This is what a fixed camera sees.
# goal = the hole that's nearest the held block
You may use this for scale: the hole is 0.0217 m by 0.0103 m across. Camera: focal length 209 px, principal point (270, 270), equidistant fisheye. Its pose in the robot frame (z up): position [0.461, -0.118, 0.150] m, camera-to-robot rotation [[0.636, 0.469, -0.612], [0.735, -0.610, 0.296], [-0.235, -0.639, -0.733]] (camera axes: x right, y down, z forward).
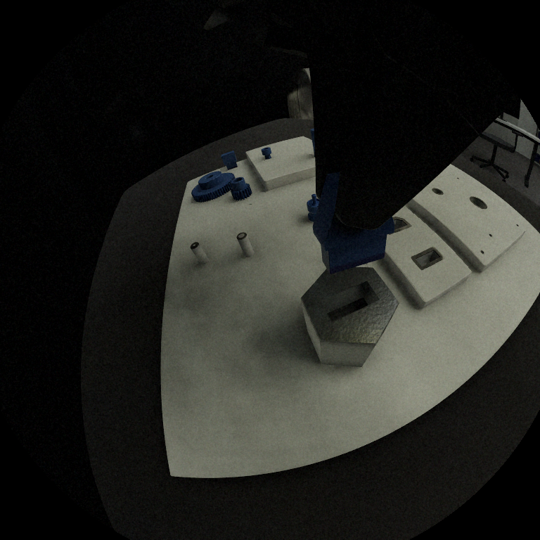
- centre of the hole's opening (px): (350, 300)
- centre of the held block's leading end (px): (353, 259)
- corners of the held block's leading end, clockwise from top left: (322, 260), (373, 246), (384, 257), (330, 274)
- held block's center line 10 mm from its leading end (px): (354, 230)
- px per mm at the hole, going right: 2.5
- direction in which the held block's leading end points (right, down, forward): [0.23, 0.75, 0.62]
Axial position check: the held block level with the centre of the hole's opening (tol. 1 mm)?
no
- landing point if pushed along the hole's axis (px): (349, 300)
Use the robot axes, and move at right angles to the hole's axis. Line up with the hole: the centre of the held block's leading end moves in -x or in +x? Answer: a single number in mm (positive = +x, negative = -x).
0.4
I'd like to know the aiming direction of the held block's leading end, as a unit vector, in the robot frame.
[0.11, -0.10, -0.99]
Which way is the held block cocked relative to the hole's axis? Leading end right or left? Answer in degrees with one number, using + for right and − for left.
3
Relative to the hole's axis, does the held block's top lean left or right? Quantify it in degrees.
left, 3°
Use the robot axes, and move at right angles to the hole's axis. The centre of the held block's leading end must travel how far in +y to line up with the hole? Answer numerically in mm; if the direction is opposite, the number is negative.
0.5
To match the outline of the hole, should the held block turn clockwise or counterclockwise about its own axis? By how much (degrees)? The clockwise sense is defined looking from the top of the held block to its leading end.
counterclockwise, 5°
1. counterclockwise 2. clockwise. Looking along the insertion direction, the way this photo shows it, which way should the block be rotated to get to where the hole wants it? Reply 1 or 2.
1
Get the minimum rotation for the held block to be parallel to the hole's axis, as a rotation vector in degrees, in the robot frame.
[6, 7, 0]
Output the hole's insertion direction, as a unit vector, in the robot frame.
[0.00, 0.00, -1.00]
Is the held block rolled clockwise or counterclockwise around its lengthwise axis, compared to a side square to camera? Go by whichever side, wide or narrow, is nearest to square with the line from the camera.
counterclockwise
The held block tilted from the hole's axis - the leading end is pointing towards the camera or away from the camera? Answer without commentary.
towards
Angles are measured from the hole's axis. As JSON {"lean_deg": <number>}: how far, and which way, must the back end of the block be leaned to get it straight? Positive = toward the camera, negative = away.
{"lean_deg": 8}
